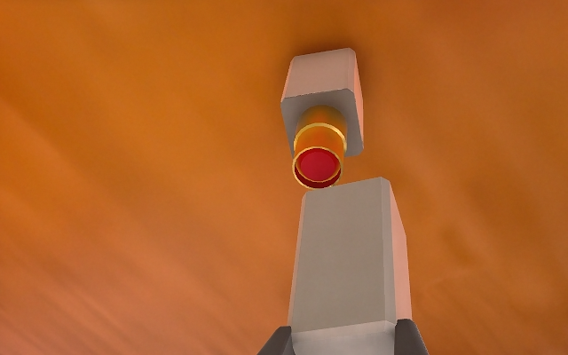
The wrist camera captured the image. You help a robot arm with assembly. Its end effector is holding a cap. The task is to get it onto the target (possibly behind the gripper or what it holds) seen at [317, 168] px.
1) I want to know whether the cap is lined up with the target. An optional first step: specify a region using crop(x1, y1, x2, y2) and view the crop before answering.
crop(200, 60, 490, 350)
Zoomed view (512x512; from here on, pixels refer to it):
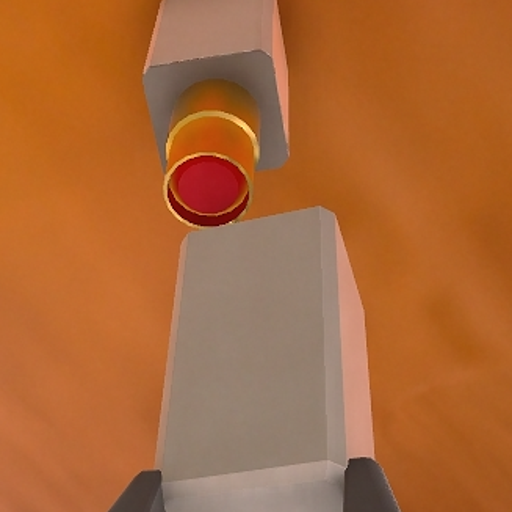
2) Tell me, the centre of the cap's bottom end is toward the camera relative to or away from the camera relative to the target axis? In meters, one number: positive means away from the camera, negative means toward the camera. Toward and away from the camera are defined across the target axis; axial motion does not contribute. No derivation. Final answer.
0.0057
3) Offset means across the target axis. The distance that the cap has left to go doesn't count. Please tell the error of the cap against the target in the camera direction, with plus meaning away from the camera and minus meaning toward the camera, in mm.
+5.7 mm
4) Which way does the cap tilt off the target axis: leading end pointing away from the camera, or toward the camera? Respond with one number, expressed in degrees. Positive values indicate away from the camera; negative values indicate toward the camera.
-6.4
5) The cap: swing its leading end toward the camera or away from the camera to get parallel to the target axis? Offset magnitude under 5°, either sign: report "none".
away
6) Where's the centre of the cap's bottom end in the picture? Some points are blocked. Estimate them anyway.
(273, 278)
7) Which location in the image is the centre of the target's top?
(207, 191)
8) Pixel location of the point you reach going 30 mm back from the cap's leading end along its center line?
(270, 445)
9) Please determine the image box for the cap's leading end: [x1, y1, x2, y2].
[177, 203, 366, 345]
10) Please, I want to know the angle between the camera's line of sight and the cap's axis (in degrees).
41.1°
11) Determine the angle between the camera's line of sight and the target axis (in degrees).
30.6°
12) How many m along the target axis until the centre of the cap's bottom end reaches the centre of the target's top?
0.0127 m
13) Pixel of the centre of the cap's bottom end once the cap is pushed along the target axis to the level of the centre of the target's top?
(274, 229)
